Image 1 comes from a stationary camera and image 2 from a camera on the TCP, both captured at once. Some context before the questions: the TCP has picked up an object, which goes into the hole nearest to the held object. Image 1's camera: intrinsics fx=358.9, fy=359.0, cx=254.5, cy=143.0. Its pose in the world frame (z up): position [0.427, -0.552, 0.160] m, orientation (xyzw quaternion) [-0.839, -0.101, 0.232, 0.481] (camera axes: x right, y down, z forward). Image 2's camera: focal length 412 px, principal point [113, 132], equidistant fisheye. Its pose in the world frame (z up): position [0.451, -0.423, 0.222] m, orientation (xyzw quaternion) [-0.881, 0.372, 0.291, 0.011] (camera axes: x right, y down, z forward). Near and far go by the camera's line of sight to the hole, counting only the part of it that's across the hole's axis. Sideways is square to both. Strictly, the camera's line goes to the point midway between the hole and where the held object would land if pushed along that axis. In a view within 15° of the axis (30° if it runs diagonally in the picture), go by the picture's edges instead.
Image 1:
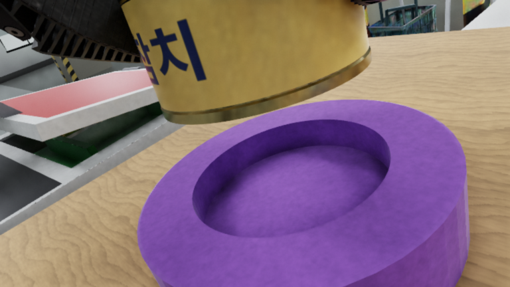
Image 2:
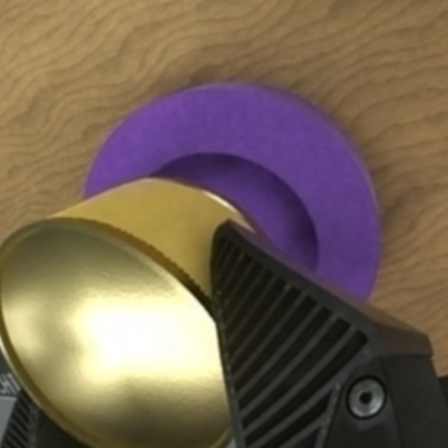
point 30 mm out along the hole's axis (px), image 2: [185, 293]
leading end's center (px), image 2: [171, 292]
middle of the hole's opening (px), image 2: [215, 252]
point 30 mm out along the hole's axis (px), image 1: [264, 96]
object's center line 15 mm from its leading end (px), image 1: [252, 39]

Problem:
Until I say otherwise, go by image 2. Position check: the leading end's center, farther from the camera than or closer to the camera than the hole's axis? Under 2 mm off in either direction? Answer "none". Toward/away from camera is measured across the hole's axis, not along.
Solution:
none
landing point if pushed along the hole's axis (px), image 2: [208, 245]
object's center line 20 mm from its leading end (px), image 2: [136, 325]
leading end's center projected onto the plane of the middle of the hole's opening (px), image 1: [288, 161]
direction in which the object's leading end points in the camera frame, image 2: [0.57, -0.15, 0.81]
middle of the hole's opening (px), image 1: [285, 166]
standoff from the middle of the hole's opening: 34.5 mm
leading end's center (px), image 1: [263, 80]

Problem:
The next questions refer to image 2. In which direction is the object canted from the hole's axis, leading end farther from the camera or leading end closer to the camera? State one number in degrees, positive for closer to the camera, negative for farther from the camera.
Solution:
-0.5
